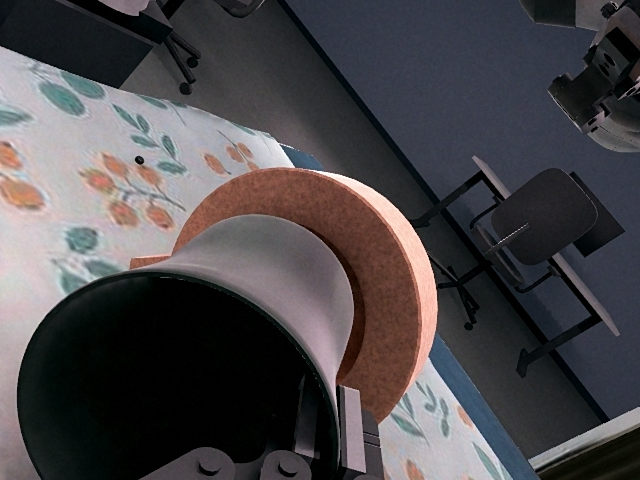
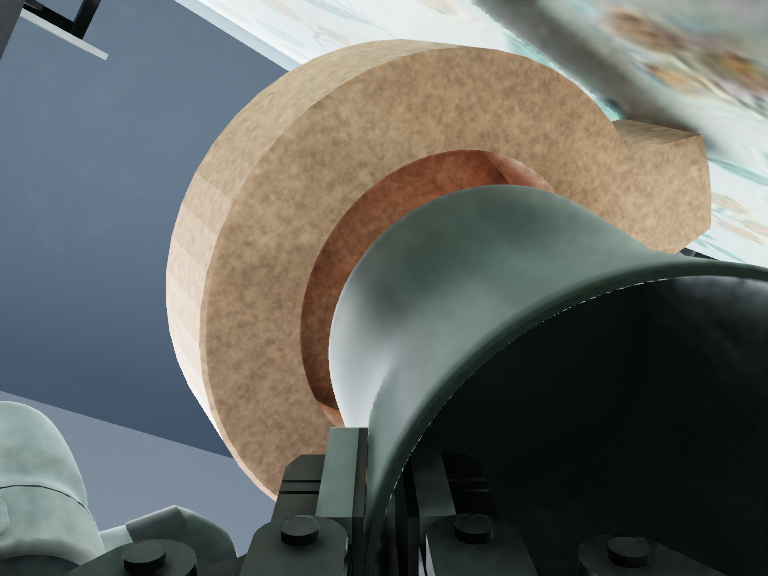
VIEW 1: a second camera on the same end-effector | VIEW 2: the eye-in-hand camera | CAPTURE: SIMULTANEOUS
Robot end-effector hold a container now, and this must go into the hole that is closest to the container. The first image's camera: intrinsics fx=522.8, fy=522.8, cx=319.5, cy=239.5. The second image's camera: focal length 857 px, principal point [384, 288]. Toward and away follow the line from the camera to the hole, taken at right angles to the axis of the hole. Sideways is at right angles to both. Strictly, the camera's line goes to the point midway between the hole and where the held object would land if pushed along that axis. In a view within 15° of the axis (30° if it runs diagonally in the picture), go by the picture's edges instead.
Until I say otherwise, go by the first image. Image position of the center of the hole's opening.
[279, 311]

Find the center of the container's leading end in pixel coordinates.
[261, 304]

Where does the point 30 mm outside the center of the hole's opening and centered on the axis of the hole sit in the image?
[245, 325]

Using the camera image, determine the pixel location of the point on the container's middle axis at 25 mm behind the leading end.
[245, 326]

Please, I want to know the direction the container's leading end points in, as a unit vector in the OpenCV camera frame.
[0.14, -0.24, 0.96]

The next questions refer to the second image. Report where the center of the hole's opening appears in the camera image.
[451, 311]

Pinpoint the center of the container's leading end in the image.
[490, 344]

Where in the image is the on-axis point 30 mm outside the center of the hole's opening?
[516, 352]

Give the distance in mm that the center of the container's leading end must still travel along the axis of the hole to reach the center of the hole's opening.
14 mm

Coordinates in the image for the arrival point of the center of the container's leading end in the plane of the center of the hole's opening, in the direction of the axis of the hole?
[461, 326]

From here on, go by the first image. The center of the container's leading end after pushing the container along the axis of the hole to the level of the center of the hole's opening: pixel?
[276, 299]

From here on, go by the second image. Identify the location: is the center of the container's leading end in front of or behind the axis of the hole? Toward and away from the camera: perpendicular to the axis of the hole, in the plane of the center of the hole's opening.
Behind

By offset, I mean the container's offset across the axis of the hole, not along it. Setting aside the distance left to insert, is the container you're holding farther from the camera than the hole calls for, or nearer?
Farther

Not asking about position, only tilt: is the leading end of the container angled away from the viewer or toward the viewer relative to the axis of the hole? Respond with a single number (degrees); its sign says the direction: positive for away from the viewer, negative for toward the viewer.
+16.4

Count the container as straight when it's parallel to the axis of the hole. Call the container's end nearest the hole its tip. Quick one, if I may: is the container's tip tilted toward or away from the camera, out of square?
Away

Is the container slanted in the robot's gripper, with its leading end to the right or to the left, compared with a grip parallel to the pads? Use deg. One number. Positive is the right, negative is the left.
-7.8
